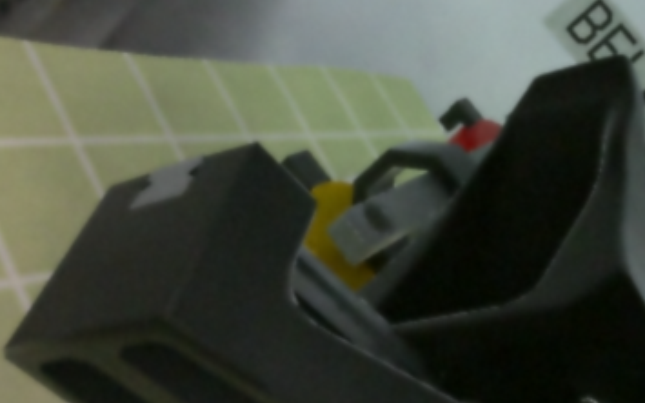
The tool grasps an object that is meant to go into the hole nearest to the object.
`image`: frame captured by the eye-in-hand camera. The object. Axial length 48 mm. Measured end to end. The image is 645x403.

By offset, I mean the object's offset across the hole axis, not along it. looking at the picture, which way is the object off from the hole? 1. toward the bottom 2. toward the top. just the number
1
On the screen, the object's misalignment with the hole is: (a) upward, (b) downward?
(b) downward
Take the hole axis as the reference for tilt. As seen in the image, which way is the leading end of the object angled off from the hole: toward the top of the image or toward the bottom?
top
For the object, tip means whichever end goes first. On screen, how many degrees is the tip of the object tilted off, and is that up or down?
15°, up
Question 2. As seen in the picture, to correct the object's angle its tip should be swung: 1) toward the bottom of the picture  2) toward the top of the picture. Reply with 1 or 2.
1
